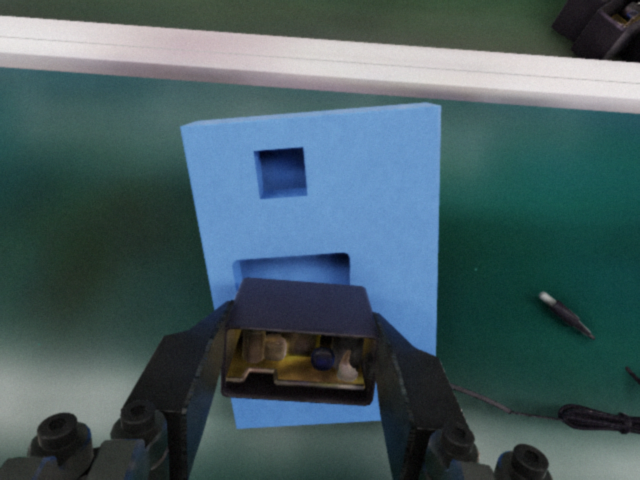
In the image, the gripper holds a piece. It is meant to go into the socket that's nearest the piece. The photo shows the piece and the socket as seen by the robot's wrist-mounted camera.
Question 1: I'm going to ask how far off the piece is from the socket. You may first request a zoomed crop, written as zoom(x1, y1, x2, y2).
zoom(140, 180, 390, 430)
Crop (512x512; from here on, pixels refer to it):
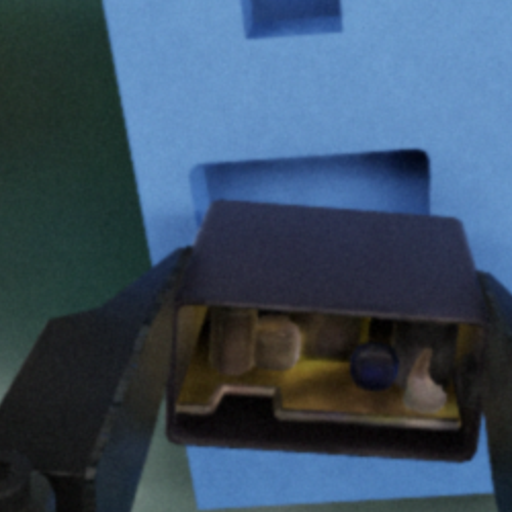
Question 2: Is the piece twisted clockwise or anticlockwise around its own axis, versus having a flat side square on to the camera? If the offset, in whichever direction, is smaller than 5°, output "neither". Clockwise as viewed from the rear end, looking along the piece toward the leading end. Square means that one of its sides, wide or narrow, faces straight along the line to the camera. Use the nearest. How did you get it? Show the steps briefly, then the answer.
Across its leading end, its midline runs from (205,257) to (457,275)
Square to the camera, that would run from (205,262) to (457,271)
So it's rolled about 2° clockwise
=> neither
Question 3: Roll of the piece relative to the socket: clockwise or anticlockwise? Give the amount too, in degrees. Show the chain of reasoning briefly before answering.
Across its leading end, its midline runs from (205,257) to (457,275)
Matched to the socket, that would run from (206,276) to (457,256)
So it's rolled about 10° clockwise
=> 10° clockwise
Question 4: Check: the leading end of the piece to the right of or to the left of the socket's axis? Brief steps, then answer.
Leading end at (332,266), socket at (314,215)
Gap along the axis ≈ 18.4 mm
Pushed straight in, it lands at (335,223)
Its miss has a component of 22.6 px to the right
Scale that way ≈ 4.63 px/mm
Offset = 22.6 / 4.63 = 4.9 mm
=> Right
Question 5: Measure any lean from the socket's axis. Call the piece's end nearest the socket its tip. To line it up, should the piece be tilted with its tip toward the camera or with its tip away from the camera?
Tilt it 4° with its tip toward the camera.
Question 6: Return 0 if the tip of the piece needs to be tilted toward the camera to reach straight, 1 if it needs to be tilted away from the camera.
0
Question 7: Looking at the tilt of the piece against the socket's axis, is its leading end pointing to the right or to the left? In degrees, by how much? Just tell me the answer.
1° left
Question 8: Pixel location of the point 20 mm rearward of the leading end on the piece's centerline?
(330,318)
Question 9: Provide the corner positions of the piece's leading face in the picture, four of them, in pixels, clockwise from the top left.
(208,195), (465,214), (449,334), (203,316)
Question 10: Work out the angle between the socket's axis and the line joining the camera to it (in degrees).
27
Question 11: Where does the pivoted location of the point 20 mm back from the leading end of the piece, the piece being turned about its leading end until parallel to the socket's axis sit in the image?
(327,324)
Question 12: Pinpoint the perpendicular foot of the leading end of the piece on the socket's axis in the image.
(308,257)
